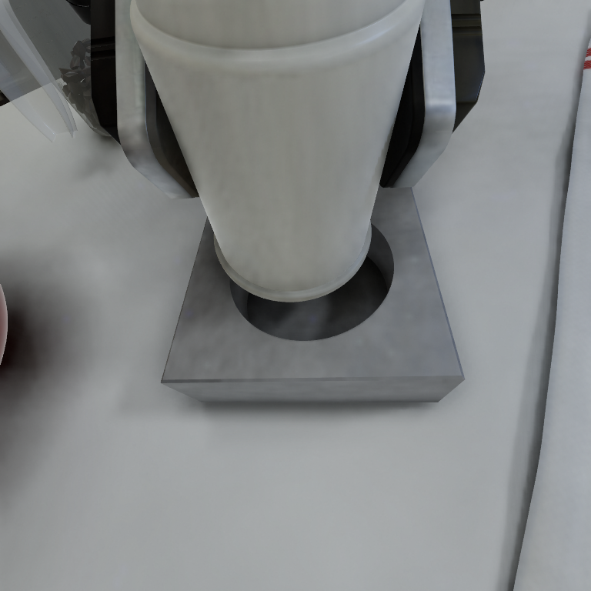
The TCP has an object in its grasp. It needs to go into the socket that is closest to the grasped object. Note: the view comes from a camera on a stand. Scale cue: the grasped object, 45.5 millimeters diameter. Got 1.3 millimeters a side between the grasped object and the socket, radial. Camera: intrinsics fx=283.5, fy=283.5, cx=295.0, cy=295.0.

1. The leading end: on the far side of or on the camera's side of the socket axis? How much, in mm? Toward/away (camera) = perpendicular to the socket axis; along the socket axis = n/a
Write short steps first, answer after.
Leading end at (292, 232), socket at (308, 264)
Gap along the axis ≈ 5.2 mm
Pushed straight in, it lands at (295, 244)
Its miss has a component of 22.8 px away from the camera
Scale that way ≈ 2.51 px/mm
Offset = 22.8 / 2.51 = 9.1 mm
Final answer: 9.1 mm to the far side
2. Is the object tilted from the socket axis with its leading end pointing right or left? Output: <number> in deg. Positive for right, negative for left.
-6
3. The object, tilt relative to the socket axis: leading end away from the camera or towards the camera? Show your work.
If it were straight, the object would be seen about 46° from end-on
It's seen about 37° from end-on
Its back end leans 46 - 37 = 9° towards the camera, so its leading end points away from the camera
Final answer: Away
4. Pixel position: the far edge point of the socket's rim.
(294, 210)
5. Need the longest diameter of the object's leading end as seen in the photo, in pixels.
154
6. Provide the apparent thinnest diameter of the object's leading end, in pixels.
126
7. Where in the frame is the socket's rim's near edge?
(326, 338)
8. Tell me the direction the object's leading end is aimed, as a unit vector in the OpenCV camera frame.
[0.05, 0.41, 0.91]
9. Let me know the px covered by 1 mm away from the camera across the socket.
2.7
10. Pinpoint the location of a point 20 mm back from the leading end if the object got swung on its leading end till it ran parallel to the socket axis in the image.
(276, 172)
